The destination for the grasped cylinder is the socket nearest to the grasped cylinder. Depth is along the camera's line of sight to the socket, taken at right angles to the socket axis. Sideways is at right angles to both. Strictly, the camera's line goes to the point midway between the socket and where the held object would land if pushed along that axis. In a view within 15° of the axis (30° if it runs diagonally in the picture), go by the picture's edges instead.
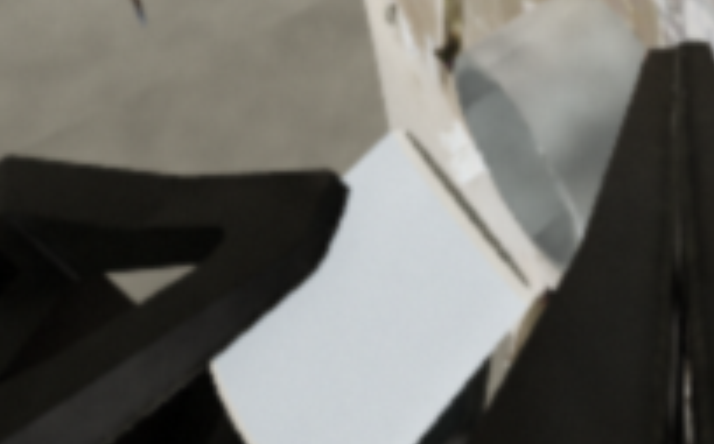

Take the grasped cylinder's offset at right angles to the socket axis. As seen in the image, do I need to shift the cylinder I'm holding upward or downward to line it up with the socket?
upward

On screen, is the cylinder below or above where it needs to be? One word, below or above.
below

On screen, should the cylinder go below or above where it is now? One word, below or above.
above

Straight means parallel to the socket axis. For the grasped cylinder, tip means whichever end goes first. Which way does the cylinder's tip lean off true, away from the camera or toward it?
Toward

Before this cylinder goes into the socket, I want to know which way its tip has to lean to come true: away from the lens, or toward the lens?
Away from the lens

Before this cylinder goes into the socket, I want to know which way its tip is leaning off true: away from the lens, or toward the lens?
Toward the lens

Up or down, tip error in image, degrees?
Up 10.2°

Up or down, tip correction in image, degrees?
Down 10.2°

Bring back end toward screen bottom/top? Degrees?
Toward screen top, 10.2°
